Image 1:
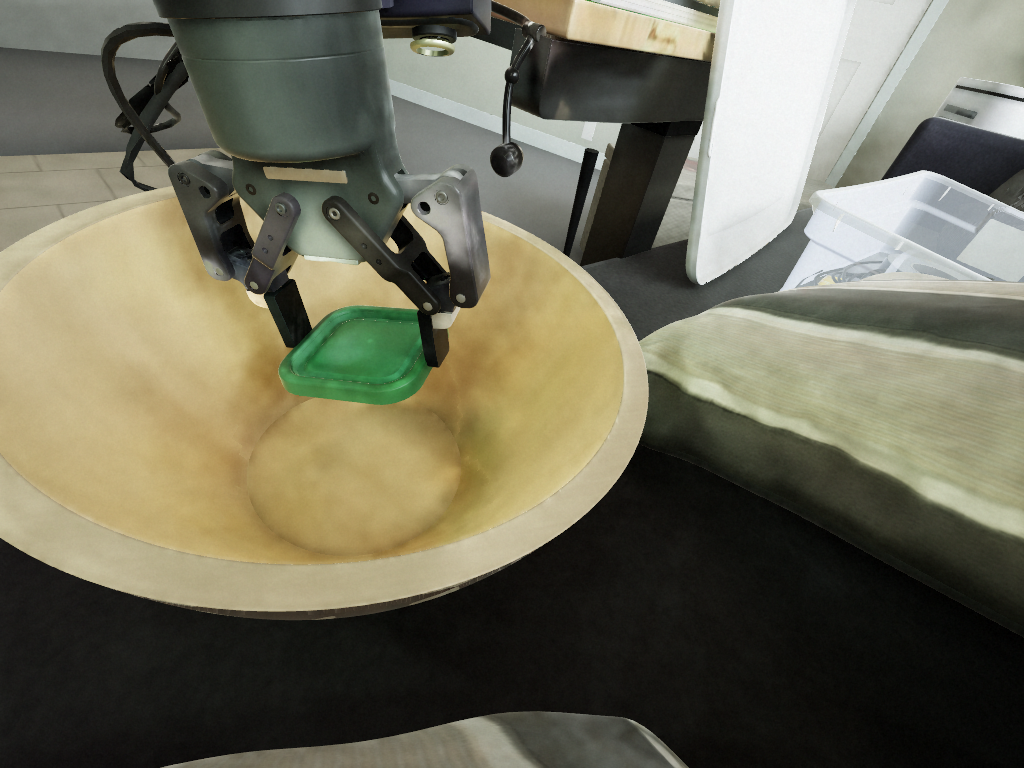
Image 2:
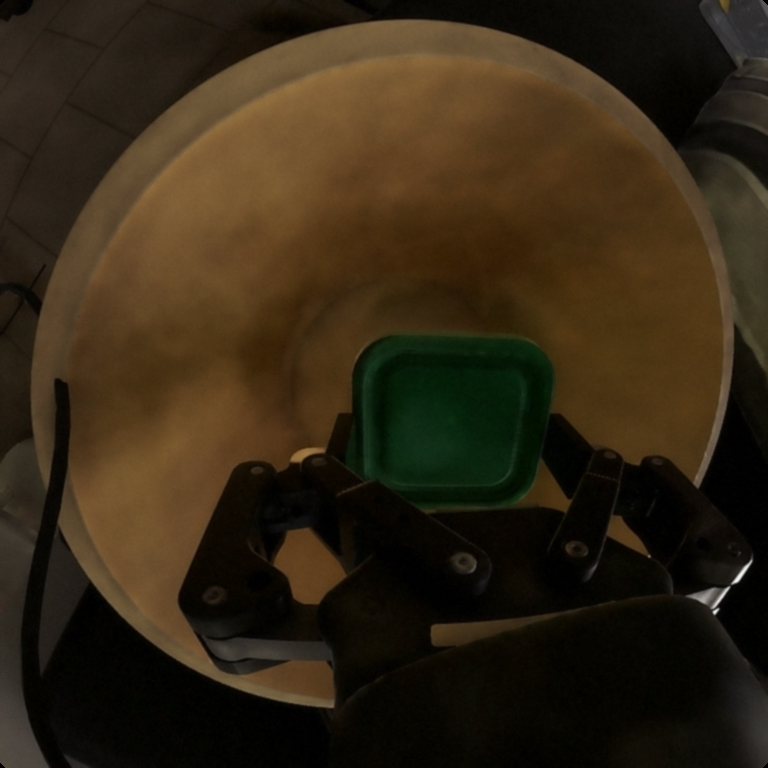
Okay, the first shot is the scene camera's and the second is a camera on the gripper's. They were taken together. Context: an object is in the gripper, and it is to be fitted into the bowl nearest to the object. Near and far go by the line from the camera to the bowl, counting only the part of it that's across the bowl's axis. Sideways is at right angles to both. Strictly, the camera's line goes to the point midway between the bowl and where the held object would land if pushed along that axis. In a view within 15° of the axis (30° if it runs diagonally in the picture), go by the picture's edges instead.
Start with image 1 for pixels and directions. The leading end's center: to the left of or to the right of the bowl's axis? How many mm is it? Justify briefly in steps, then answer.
Leading end at [370, 355], bowl at [364, 383]
Gap along the axis ≈ 11.1 mm
Pushed straight in, it lands at [370, 369]
Its miss has a component of 6.7 px to the right
Scale that way ≈ 1.71 px/mm
Offset = 6.7 / 1.71 = 3.9 mm
Answer: 3.9 mm right

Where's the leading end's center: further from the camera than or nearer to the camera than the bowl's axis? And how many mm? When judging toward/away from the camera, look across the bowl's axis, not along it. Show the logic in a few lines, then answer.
Image 1: leading end at [370, 355], bowl at [364, 383]
Image 2: leading end at [450, 424], bowl at [445, 441]
Let g be the gap along the axis, d the offset away from image 1's camera, and s the offset to the right in image 1
s ≈ 3.9 mm
In image 1 it looks 17.1 mm out along the axis: 0.75 g + 0.66 d - 0.01 s = 17.1
In image 2 it looks -4.6 mm out along the axis: 0.53 g - 0.83 d + 0.14 s = -4.6
Solving: g = 11.1 mm, d = 13.3 mm
Answer: 13.3 mm further

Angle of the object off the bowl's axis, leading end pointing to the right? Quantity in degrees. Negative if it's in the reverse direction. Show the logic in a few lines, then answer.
Leading end at [370, 355]
10 mm back along its center line: [366, 341]
If it were straight, that would be at [370, 341]
The difference has a component of 3.9 px to the left
At about 1.76 px/mm, that's 3.9 / 1.76 = 2.2 mm
Its back end leans asin(2.2 / 10) = 13° that way, so its leading end points to the right
Answer: 13

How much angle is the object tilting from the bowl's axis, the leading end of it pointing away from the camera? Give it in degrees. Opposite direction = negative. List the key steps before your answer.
If it were straight, the object would be seen about 52° from end-on
It's seen about 56° from end-on
Its back end leans 56 - 52 = 4° further from the camera, so its leading end points nearer to the camera
Answer: -4

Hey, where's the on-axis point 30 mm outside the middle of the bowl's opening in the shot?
[362, 343]

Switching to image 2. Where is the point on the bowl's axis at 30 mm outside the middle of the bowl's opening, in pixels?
[468, 472]

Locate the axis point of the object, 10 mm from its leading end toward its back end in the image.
[453, 434]

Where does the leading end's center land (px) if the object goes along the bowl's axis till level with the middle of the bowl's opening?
[442, 415]
